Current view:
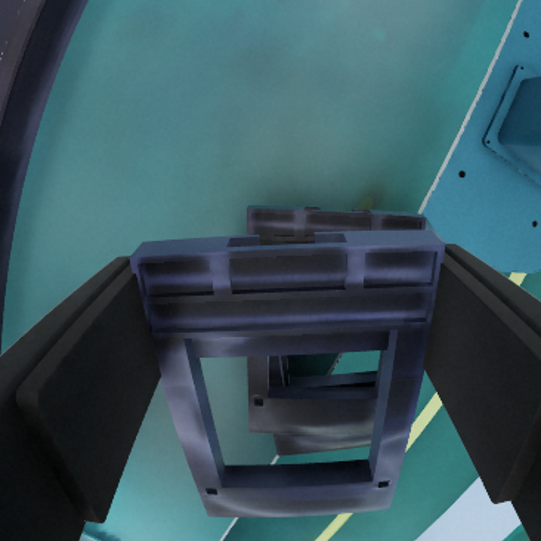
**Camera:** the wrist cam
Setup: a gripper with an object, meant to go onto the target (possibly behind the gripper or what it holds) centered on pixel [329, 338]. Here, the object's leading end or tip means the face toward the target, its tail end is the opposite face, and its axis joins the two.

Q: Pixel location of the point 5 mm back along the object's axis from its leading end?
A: [294, 417]

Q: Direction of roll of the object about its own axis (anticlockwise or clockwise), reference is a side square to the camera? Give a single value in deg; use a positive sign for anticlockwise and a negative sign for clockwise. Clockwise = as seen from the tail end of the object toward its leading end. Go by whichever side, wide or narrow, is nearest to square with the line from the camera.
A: 0

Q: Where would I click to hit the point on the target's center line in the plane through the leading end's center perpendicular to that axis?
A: [345, 412]

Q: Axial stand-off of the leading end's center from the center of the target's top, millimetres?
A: 37 mm

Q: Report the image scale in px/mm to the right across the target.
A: 3.2

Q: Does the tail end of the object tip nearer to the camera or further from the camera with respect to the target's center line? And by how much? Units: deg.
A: further, 7 degrees

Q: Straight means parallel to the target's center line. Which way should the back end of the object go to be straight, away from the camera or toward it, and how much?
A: Toward the camera, 7 degrees.

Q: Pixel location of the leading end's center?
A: [293, 401]

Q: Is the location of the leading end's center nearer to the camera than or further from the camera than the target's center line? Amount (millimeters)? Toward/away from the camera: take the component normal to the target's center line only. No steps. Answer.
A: nearer, 5 mm

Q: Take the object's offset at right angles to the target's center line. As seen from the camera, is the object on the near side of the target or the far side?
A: near

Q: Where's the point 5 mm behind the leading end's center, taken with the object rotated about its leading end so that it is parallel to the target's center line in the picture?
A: [294, 415]

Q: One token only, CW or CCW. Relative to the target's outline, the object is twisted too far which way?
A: CCW

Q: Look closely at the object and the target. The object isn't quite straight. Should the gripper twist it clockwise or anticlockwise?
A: clockwise

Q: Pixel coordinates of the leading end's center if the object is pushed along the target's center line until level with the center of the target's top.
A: [291, 329]
